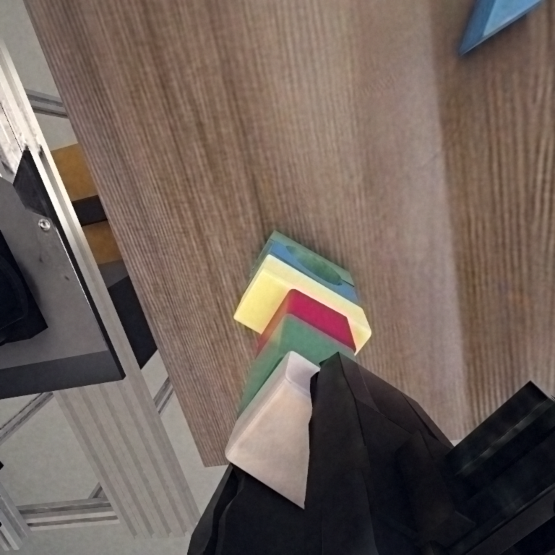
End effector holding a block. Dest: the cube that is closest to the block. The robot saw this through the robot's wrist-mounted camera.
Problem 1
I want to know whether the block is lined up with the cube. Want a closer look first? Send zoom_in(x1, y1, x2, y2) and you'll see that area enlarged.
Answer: zoom_in(150, 250, 450, 550)
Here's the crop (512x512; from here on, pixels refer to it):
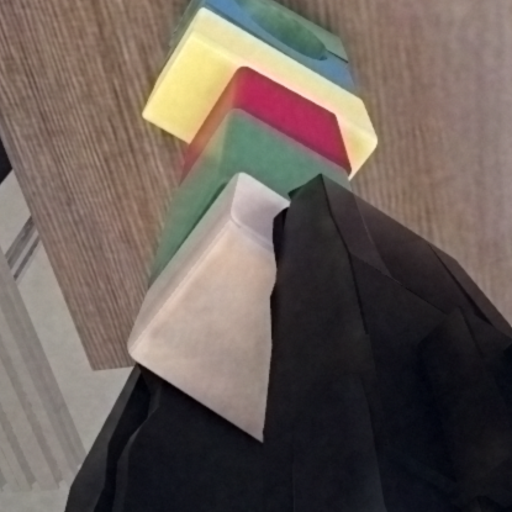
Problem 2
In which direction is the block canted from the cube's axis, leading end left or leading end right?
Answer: right
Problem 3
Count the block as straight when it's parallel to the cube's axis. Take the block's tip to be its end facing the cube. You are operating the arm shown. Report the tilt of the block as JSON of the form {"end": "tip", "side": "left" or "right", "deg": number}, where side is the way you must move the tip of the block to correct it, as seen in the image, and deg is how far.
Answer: {"end": "tip", "side": "left", "deg": 4}
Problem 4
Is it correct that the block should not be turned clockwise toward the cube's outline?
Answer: Yes
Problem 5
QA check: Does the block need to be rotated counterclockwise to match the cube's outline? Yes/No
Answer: Yes
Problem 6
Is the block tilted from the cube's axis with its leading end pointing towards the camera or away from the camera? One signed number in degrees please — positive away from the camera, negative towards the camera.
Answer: 4
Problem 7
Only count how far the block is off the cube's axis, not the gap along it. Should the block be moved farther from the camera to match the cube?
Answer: Yes
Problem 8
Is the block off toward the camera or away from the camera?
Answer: toward the camera
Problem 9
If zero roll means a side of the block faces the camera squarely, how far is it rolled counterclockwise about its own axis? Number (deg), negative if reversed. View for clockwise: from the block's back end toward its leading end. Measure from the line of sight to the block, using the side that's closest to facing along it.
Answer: -29
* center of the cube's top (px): (254, 279)
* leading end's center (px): (267, 279)
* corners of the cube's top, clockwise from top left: (223, 175), (377, 261), (282, 370), (140, 296)
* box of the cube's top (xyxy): [140, 175, 377, 370]
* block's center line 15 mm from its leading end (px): (261, 348)
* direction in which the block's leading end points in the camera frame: [0.15, -0.26, 0.95]
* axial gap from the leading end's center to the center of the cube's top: 3.0 mm
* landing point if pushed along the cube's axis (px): (268, 267)
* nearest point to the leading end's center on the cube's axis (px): (254, 291)
